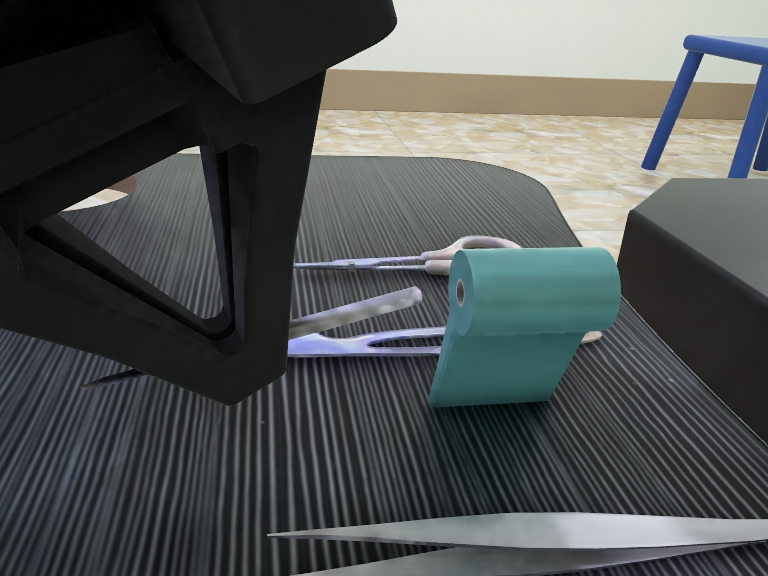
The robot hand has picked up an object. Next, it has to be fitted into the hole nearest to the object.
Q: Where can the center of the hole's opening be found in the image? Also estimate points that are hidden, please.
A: (460, 292)

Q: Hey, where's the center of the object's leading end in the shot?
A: (418, 294)

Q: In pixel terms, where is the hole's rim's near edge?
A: (463, 292)

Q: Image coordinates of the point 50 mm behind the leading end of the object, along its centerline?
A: (205, 353)

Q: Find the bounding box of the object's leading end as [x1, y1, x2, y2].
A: [413, 285, 423, 303]

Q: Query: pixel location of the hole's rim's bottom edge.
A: (460, 304)

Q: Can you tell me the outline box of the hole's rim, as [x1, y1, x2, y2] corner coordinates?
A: [456, 281, 463, 304]

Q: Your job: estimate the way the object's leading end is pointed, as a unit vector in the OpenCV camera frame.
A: [0.87, -0.23, 0.43]

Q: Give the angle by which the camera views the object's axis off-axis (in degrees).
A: 62.0 degrees

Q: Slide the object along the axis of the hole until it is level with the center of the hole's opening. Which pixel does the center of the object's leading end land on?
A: (457, 293)

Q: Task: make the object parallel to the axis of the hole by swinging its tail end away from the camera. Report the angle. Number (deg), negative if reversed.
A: 15.3

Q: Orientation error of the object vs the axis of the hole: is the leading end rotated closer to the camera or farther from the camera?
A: farther

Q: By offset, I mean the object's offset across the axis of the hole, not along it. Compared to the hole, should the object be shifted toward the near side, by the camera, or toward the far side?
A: Toward the near side, 2 mm.

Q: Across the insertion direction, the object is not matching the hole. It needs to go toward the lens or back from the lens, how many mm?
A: Toward the lens, 2 mm.

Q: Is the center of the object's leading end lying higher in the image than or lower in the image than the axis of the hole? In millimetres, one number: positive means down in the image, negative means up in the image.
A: 0
